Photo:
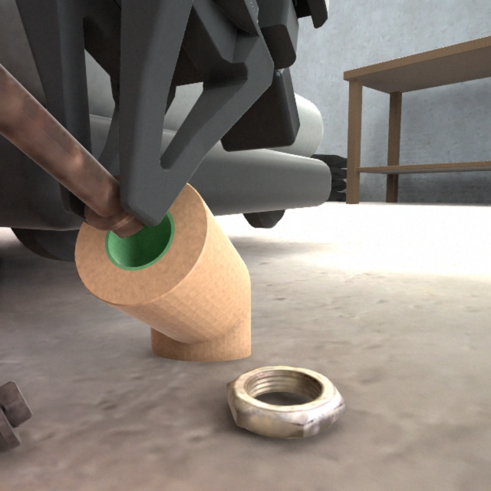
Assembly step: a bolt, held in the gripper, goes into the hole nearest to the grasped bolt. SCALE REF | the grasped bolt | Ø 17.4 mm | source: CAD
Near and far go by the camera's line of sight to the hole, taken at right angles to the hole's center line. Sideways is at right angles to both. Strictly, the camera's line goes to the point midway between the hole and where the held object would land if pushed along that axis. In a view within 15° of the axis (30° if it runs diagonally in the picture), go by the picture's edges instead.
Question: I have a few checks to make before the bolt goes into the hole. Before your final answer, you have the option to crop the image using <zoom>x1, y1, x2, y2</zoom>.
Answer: <zoom>0, 20, 280, 300</zoom>
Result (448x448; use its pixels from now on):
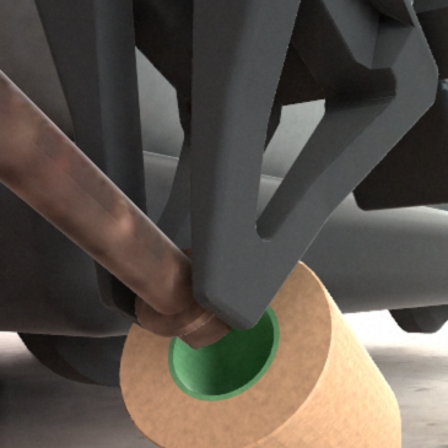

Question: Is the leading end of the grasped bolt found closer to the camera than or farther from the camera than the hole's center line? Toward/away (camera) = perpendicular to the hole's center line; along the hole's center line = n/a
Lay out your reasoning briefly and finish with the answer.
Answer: Leading end at [207, 317], hole at [222, 344]
Gap along the axis ≈ 14.1 mm
Pushed straight in, it lands at [240, 348]
Its miss has a component of 15.4 px closer to the camera
Scale that way ≈ 3.92 px/mm
Offset = 15.4 / 3.92 = 3.9 mm
So: closer

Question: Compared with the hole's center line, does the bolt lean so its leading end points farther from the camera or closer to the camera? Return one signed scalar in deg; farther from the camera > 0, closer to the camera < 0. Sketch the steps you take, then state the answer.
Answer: Leading end at [207, 317]
30 mm back along its center line: [101, 220]
If it were straight, that would be at [111, 224]
The difference has a component of 10.0 px farther from the camera
At about 4.66 px/mm, that's 10.0 / 4.66 = 2.1 mm
Its tail end leans asin(2.1 / 30) = 4° that way, so its leading end points closer to the camera
So: -4

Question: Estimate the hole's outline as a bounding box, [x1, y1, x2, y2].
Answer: [173, 296, 273, 395]

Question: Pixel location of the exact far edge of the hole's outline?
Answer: [191, 315]

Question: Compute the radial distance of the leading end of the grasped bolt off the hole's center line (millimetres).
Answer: 4.4
